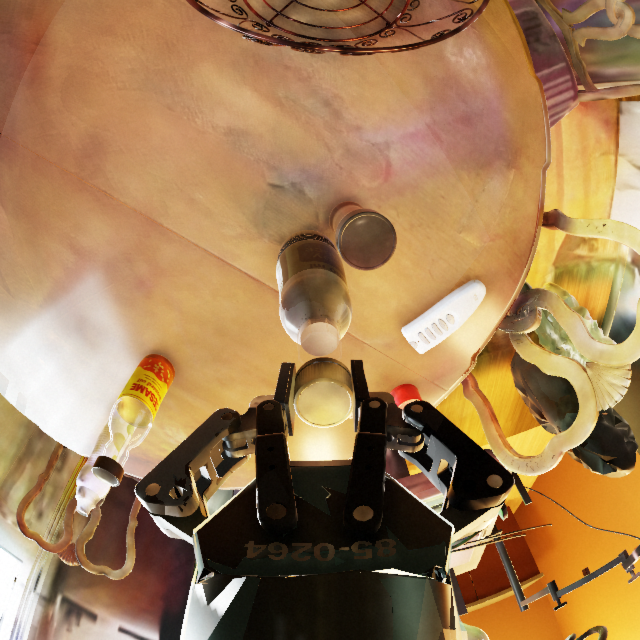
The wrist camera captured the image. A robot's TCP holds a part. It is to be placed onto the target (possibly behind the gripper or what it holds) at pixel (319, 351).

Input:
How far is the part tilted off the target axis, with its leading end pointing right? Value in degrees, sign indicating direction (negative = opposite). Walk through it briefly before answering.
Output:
Leading end at [323, 383]
20 mm back along its center line: [324, 404]
If it were straight, that would be at [326, 407]
The difference has a component of 1.8 px left
At about 1.95 px/mm, that's 1.8 / 1.95 = 0.9 mm
Its back end leans asin(0.9 / 20) = 3° that way, so its leading end points right
Final answer: 3
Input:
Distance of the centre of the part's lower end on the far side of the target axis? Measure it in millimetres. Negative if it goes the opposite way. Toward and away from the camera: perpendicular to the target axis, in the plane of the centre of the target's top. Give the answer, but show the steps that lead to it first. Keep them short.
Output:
Leading end at [323, 383], target at [319, 351]
Gap along the axis ≈ 15.4 mm
Pushed straight on, it lands at [321, 367]
Its miss has a component of 15.7 px away from the camera
Scale that way ≈ 1.37 px/mm
Offset = 15.7 / 1.37 = 11.5 mm
Final answer: 11.5
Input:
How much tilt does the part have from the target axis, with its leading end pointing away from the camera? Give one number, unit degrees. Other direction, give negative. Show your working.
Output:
If it were straight, the part would be seen about 39° from end-on
It's seen about 32° from end-on
Its back end leans 39 - 32 = 7° towards the camera, so its leading end points away from the camera
Final answer: 7
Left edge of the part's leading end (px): [293, 386]
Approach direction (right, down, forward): [-0.07, -0.46, 0.88]
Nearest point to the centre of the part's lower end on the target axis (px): [321, 367]
